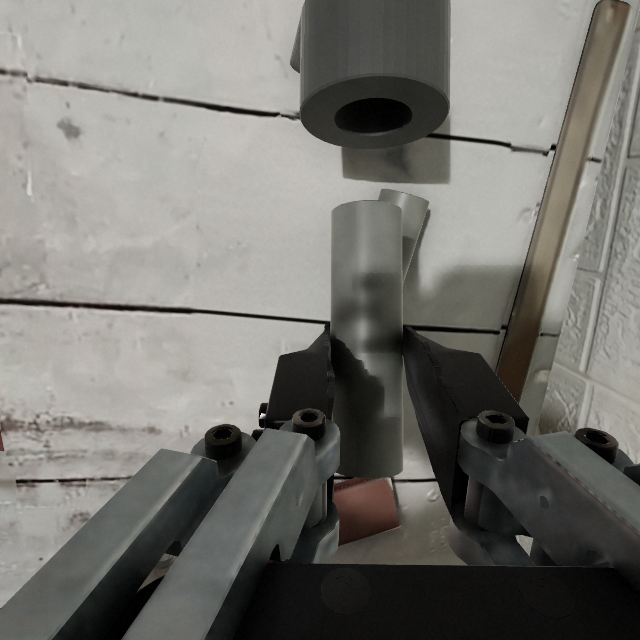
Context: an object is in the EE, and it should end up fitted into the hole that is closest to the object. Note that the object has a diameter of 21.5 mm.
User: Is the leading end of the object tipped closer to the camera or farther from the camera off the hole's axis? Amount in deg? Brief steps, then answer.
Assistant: If it were straight, the object would be seen about 75° from end-on
It's seen about 72° from end-on
Its back end leans 75 - 72 = 3° closer to the camera, so its leading end points farther from the camera
Final answer: Farther, 3°
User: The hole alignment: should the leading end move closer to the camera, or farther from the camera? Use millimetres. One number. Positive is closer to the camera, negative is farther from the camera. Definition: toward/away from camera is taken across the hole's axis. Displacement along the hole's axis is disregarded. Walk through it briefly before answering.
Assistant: Leading end at [366, 211], hole at [372, 118]
Gap along the axis ≈ 27.8 mm
Pushed straight in, it lands at [367, 122]
Its miss has a component of 3.2 px farther from the camera
Scale that way ≈ 1.59 px/mm
Offset = 3.2 / 1.59 = 2.0 mm
Final answer: 2.0
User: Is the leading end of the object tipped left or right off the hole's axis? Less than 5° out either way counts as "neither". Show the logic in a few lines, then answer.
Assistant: Leading end at [366, 211]
50 mm back along its center line: [366, 375]
If it were straight, that would be at [364, 375]
The difference has a component of 2.0 px right
At about 3.33 px/mm, that's 2.0 / 3.33 = 0.6 mm
Its back end leans asin(0.6 / 50) = 1° that way, so its leading end points left
Final answer: neither
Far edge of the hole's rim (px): [372, 136]
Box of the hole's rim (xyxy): [334, 97, 412, 136]
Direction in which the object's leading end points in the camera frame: [0.01, -1.00, 0.07]
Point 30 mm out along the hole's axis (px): [371, 217]
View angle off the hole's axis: 64°
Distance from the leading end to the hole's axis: 2.6 mm
